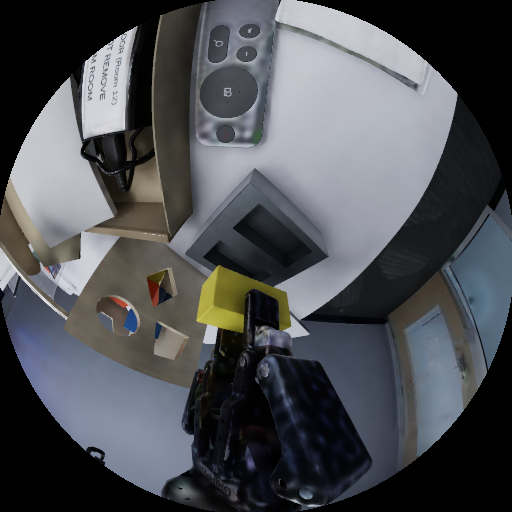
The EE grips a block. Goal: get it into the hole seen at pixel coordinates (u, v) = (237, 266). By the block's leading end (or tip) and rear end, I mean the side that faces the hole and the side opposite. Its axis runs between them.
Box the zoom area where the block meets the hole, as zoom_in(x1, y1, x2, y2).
zoom_in(160, 140, 360, 340)
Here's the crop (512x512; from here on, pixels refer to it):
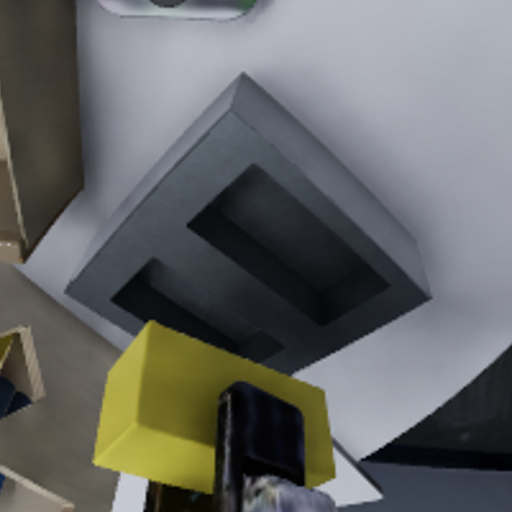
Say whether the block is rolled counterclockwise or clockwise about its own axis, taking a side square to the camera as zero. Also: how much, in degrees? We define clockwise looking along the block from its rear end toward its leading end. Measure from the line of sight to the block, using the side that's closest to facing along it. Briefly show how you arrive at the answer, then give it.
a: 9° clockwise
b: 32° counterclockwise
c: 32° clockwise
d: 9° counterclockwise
Across its leading end, its midline runs from (126, 347) to (295, 408)
Square to the camera, that would run from (119, 378) to (318, 382)
So it's rolled about 32° clockwise
So: c
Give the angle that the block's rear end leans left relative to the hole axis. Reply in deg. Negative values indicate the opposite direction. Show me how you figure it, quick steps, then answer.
Leading end at (218, 381)
10 mm back along its center line: (218, 412)
If it were straight, that would be at (214, 411)
The difference has a component of 4.5 px right
At about 3.63 px/mm, that's 4.5 / 3.63 = 1.2 mm
Its rear end leans asin(1.2 / 10) = 7° that way, so its leading end points left
So: -7
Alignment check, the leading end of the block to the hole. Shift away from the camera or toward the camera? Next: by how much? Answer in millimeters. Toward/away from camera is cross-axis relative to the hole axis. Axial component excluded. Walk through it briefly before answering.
Leading end at (218, 381), hole at (198, 324)
Gap along the axis ≈ 31.2 mm
Pushed straight in, it lands at (231, 304)
Its miss has a component of 26.5 px toward the camera
Scale that way ≈ 1.93 px/mm
Offset = 26.5 / 1.93 = 13.7 mm
So: Away, 13.7 mm
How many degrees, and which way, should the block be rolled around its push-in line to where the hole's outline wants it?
7° clockwise.
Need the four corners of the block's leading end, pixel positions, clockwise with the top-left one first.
(149, 318), (325, 388), (269, 426), (107, 371)
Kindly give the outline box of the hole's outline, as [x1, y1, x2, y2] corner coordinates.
[108, 256, 287, 377]
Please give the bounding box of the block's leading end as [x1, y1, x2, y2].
[107, 318, 325, 426]
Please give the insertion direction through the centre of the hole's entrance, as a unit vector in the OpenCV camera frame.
[0.10, -0.71, 0.70]
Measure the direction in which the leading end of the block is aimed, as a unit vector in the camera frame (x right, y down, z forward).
[-0.02, -0.72, 0.69]
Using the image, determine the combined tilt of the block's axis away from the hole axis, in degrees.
7°
